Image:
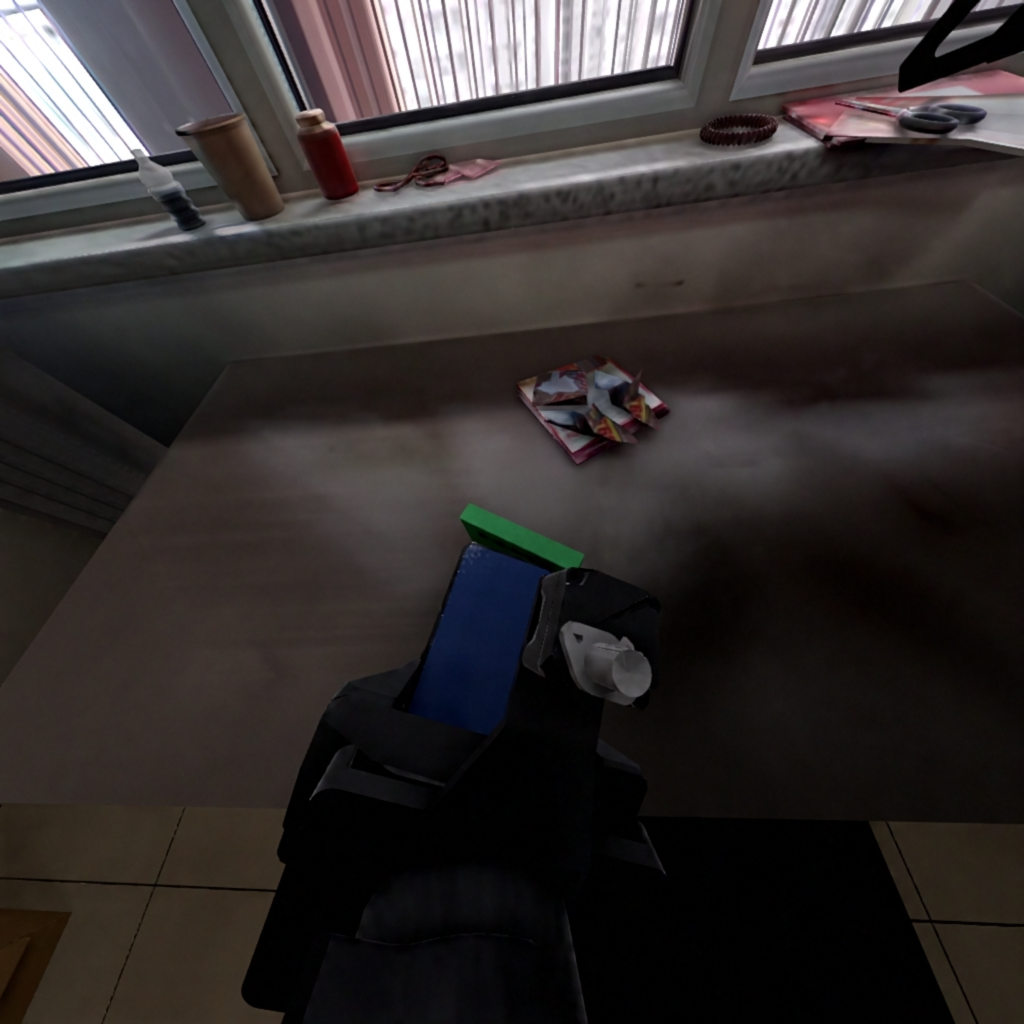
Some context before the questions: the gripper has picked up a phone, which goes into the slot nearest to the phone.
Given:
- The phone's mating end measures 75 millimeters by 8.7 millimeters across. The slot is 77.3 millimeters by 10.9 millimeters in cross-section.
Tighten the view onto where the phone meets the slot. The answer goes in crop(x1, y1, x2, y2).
crop(330, 430, 650, 750)
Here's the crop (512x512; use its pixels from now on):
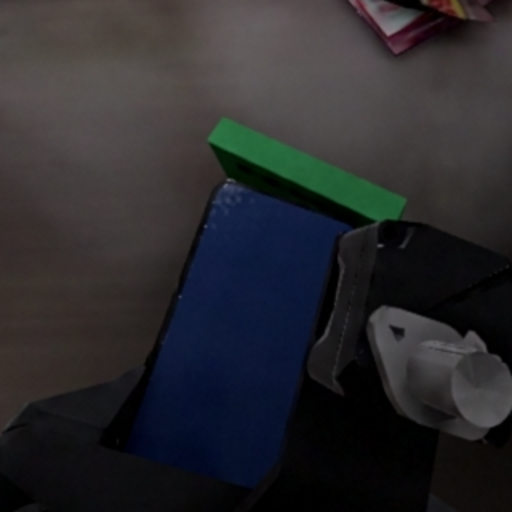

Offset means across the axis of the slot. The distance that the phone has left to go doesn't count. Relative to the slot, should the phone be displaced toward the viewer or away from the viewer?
Away from the viewer

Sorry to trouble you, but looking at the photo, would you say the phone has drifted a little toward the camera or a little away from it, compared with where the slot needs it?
toward

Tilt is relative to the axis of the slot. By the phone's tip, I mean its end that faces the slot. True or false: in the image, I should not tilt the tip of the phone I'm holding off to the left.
True

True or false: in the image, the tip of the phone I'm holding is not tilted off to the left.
False

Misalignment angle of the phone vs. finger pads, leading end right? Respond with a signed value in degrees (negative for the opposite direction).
0

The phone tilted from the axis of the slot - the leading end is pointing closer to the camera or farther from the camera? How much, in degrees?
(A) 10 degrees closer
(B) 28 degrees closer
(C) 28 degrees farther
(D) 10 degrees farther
D

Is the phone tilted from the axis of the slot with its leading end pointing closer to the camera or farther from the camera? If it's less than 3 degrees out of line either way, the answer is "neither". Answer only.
Farther

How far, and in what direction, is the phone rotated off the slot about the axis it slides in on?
20 degrees clockwise

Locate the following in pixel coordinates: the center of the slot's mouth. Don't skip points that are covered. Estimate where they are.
(297, 194)

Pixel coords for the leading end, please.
(291, 202)

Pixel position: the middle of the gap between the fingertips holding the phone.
(235, 410)

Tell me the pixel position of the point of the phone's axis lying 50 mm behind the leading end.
(263, 307)

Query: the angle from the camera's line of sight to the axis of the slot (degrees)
73 degrees

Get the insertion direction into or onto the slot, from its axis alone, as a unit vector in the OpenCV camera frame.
[0.48, -0.79, 0.38]

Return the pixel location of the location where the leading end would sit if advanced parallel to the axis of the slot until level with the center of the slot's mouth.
(303, 181)
